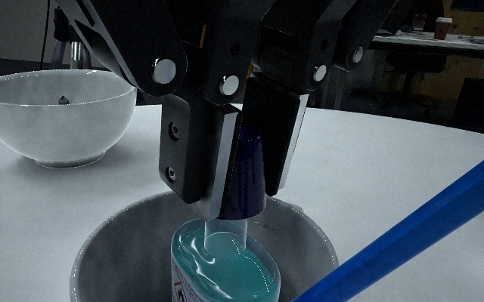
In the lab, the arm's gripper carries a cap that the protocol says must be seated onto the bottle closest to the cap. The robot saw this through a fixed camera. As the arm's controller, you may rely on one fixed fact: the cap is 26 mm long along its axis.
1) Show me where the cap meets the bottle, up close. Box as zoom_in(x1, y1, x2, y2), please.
zoom_in(170, 150, 300, 280)
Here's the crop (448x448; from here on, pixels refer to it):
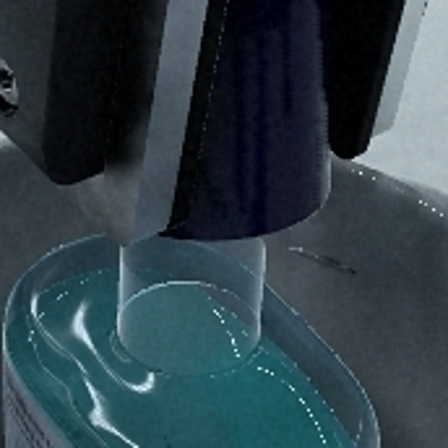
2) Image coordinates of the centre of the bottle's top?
(192, 325)
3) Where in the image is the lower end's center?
(219, 190)
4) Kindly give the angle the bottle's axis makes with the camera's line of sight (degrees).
51°
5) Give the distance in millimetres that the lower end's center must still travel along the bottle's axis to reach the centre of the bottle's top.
17.1 mm
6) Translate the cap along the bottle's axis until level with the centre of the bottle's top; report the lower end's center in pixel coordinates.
(211, 327)
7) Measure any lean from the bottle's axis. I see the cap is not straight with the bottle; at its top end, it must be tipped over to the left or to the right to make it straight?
It must be tipped to the right.
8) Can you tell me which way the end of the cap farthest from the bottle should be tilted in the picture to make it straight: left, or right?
Right
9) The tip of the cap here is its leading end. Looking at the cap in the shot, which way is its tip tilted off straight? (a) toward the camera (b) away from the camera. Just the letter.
a
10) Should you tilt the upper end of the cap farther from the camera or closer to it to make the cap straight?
closer
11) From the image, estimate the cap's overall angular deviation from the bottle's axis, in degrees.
9°
